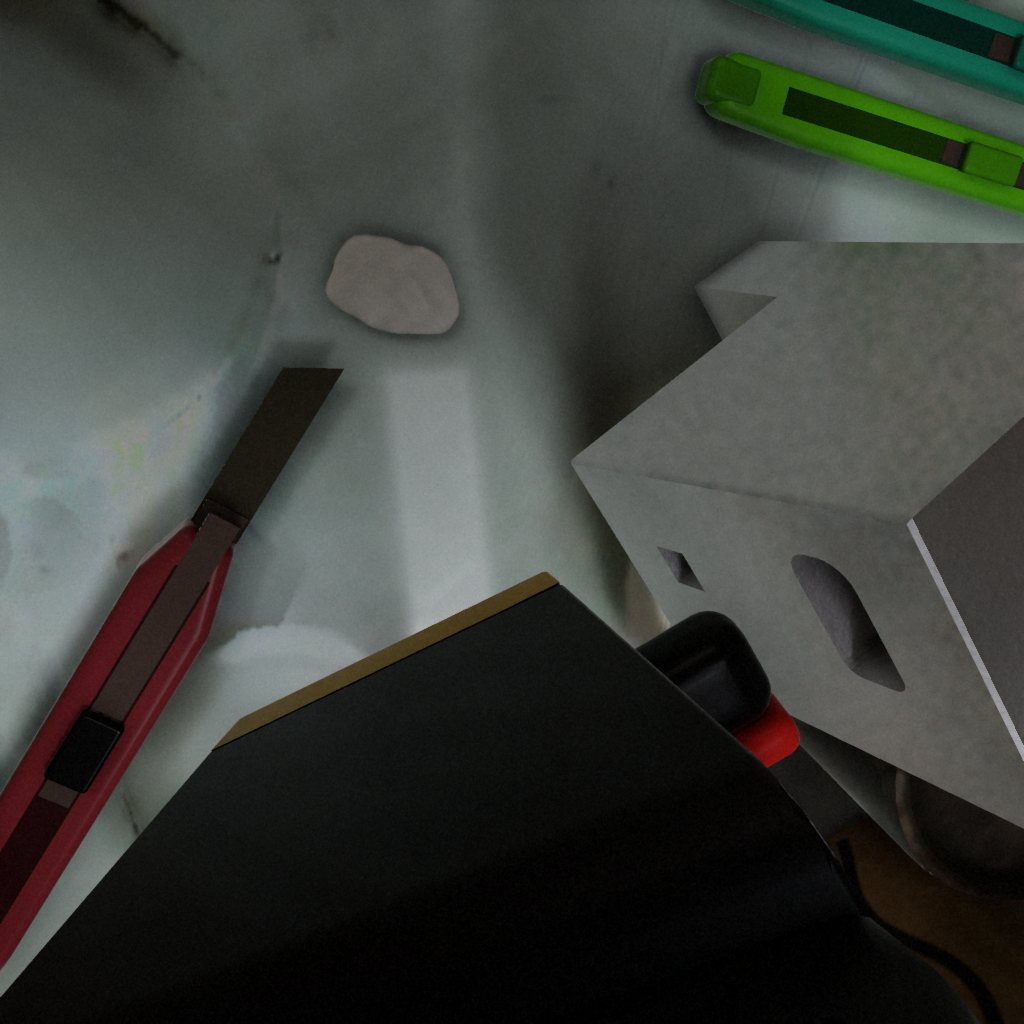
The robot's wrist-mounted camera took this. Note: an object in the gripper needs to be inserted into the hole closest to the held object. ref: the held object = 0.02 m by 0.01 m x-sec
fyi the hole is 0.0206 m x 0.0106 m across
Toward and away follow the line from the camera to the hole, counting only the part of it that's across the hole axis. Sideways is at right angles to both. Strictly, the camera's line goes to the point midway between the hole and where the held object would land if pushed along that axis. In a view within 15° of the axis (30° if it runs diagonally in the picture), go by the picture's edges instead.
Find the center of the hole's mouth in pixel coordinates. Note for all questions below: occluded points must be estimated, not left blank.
(845, 622)

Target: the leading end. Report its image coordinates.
(763, 671)

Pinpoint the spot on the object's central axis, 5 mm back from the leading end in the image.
(727, 692)

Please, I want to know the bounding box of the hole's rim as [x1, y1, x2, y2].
[791, 555, 905, 691]

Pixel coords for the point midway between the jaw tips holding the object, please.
(560, 735)

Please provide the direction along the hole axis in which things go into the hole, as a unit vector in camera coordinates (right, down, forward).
[0.76, -0.60, 0.24]

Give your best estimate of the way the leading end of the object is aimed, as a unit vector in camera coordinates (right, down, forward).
[0.85, -0.52, -0.06]

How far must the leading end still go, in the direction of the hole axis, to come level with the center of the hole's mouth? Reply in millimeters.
12 mm

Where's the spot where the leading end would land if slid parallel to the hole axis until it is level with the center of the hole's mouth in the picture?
(831, 609)

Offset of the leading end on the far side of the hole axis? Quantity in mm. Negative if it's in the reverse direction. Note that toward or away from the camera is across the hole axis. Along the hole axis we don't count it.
0

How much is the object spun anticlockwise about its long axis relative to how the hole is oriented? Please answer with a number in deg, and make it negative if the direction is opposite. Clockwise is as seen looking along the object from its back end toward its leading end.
-1

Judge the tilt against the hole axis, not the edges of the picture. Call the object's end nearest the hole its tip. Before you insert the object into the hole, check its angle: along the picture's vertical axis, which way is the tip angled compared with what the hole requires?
Down

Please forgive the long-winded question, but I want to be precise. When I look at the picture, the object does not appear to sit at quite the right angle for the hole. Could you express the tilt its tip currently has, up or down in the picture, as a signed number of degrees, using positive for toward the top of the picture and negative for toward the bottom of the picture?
-12°

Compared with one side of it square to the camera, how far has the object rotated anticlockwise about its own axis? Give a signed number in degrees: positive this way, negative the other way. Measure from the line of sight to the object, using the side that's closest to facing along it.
-36

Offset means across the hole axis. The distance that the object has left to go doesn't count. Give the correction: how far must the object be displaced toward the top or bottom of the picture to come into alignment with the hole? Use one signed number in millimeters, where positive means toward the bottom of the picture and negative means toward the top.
+2 mm

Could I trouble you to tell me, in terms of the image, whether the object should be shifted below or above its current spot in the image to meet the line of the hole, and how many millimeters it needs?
Below, 2 mm

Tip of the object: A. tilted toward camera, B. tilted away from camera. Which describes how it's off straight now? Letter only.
A

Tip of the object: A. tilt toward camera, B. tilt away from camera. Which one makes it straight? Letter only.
B
